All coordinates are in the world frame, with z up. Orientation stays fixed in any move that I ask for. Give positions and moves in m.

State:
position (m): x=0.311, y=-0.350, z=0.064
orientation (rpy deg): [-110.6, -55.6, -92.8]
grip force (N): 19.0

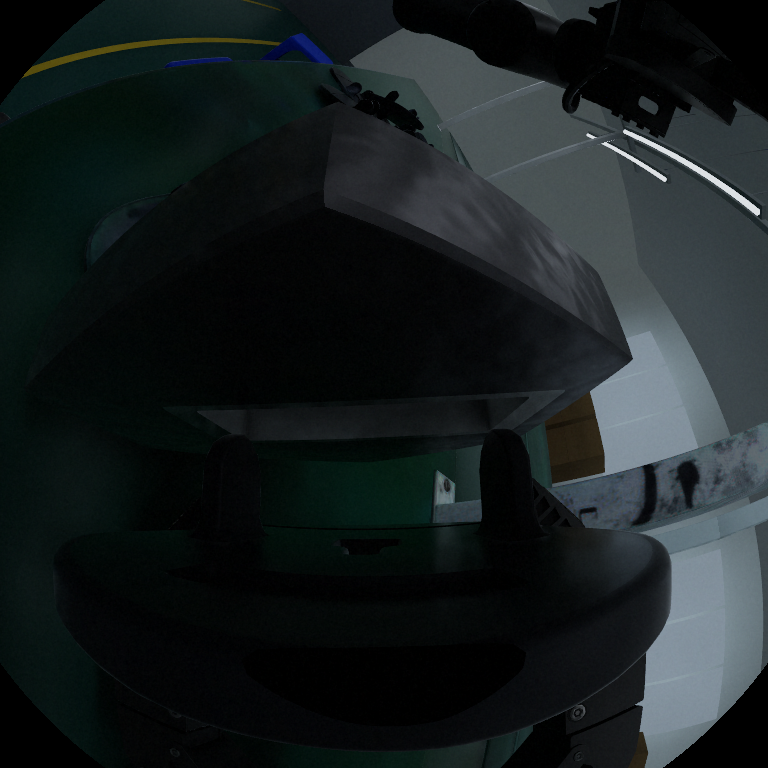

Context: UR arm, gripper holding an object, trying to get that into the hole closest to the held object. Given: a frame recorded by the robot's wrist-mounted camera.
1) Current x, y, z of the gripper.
x=0.311, y=-0.350, z=0.064
